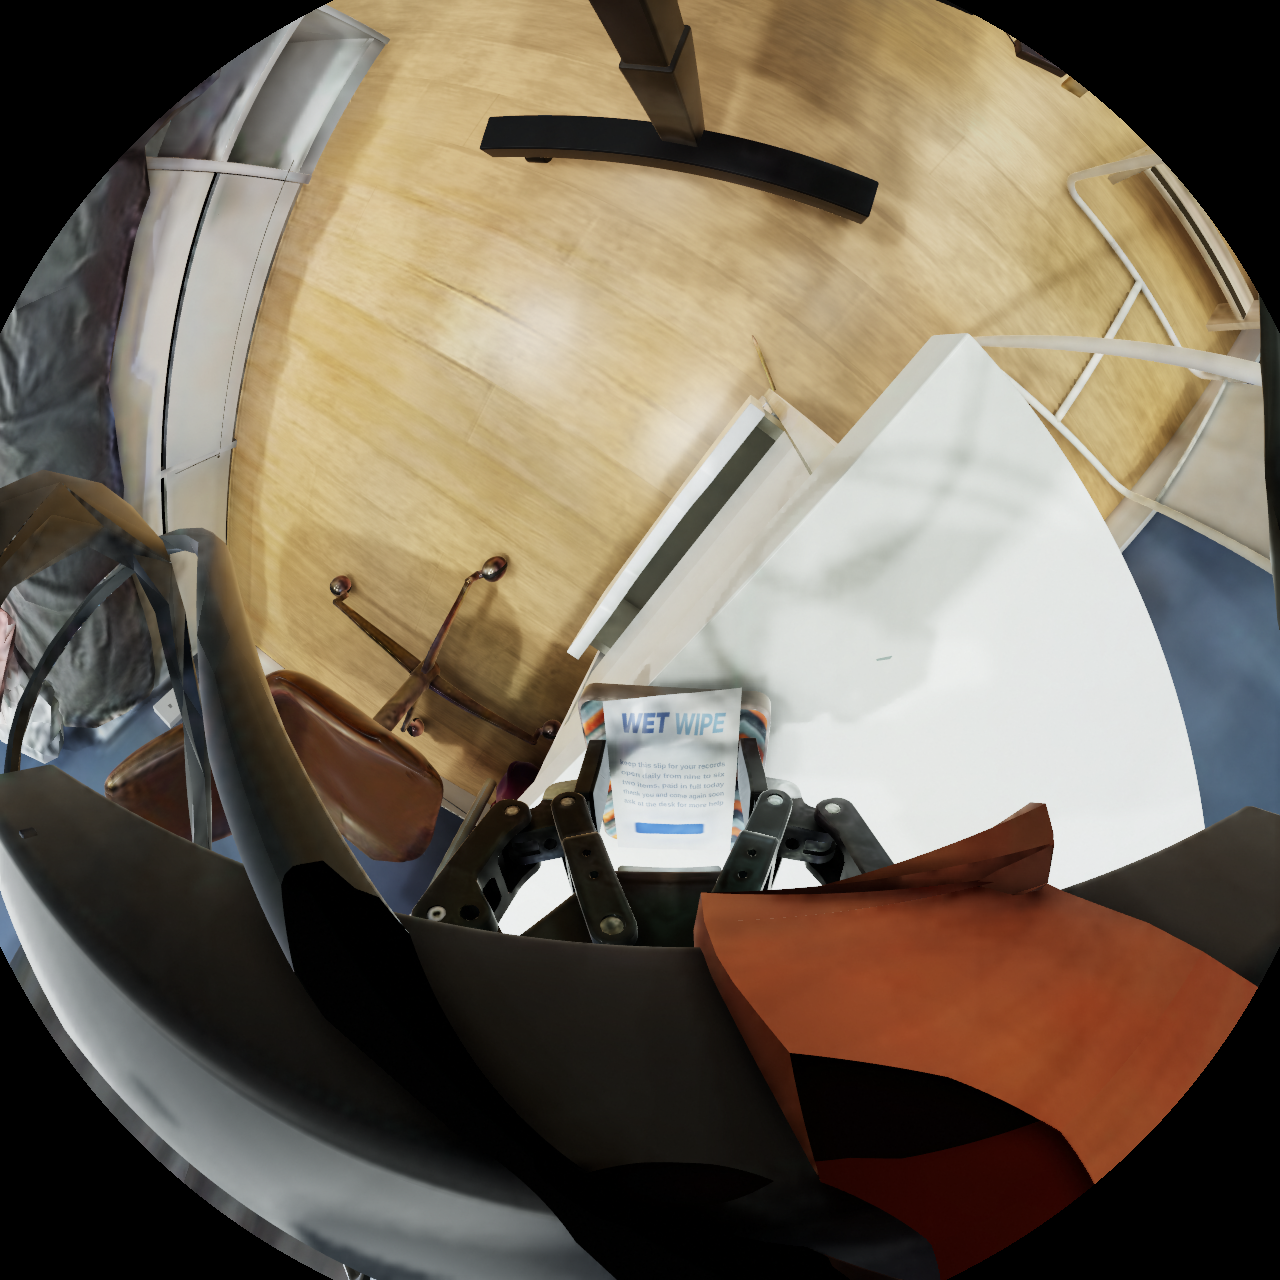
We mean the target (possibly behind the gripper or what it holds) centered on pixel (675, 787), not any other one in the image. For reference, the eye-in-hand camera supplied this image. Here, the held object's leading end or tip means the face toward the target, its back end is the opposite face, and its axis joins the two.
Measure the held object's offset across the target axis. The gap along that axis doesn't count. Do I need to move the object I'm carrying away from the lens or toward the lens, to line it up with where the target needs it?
I need to move it away from the lens.
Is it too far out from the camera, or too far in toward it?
Too far in toward the camera, 17 mm.
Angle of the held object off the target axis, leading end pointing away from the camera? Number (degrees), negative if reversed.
11.2
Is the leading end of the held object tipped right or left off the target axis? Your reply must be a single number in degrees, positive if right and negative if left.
-3.7
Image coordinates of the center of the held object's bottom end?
(672, 779)
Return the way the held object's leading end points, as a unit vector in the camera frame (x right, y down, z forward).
[0.11, -0.37, 0.92]
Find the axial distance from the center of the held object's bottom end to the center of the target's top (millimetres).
10
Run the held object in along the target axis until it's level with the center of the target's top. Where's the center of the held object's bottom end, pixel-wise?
(676, 762)
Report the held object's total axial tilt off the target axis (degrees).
11.8
